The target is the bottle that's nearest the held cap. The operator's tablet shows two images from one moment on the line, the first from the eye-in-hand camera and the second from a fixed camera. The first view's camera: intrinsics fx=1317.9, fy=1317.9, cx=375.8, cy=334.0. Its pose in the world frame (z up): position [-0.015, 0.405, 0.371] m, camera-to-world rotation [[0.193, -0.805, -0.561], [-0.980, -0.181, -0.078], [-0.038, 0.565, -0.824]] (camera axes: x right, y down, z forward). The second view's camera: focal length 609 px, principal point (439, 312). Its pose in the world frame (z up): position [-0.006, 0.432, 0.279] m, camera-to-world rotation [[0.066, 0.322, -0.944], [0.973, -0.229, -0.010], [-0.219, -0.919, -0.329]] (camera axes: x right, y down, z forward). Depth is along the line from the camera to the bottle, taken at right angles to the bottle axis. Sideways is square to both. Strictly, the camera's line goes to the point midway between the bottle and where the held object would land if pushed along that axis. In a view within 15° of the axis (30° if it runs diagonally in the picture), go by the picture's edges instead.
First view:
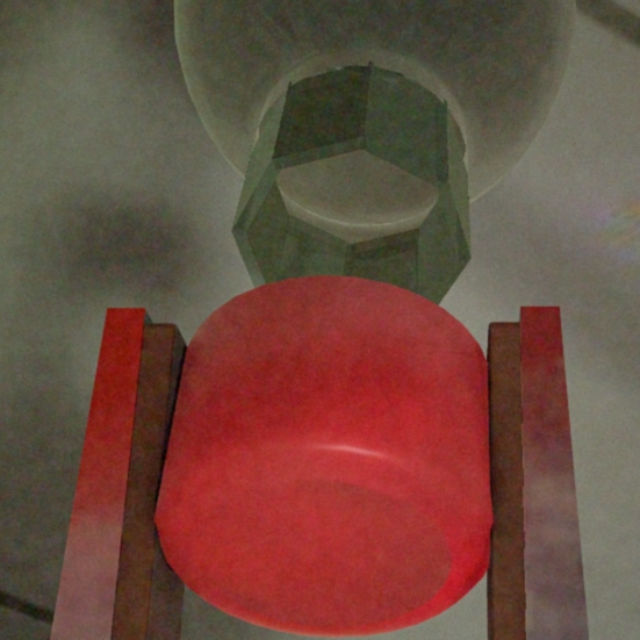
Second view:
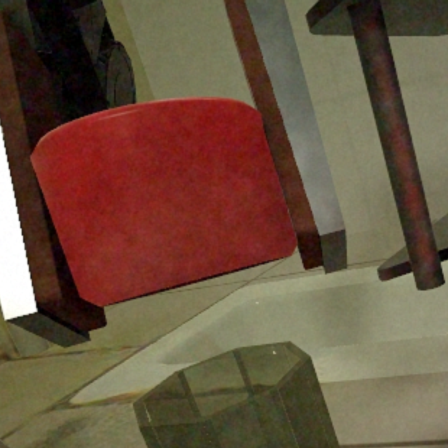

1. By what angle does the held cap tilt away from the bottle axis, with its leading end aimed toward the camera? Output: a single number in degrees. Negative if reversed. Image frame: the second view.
11
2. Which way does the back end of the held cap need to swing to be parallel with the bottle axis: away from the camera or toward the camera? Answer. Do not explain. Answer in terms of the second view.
toward
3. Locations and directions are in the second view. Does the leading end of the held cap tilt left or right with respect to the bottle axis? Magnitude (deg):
left, 2°
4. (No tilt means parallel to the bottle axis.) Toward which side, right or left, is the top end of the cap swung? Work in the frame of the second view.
right
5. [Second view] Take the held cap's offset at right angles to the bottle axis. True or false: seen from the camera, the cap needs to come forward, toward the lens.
True
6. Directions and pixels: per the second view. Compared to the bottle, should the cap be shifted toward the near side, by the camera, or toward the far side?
Toward the near side, 7.1 mm.
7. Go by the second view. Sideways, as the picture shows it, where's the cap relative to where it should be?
Too far right
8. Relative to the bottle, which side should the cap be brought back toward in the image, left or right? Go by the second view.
Left
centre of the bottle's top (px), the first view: (351, 244)
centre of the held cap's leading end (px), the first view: (338, 372)
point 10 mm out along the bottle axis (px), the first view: (346, 294)
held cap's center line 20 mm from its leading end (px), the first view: (325, 532)
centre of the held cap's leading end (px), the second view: (200, 280)
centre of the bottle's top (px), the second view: (222, 379)
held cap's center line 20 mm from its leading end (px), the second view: (157, 147)
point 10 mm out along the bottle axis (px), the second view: (198, 316)
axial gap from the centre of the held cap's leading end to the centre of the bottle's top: 13.5 mm
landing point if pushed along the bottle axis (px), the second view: (230, 360)
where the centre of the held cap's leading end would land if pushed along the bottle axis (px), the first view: (345, 301)
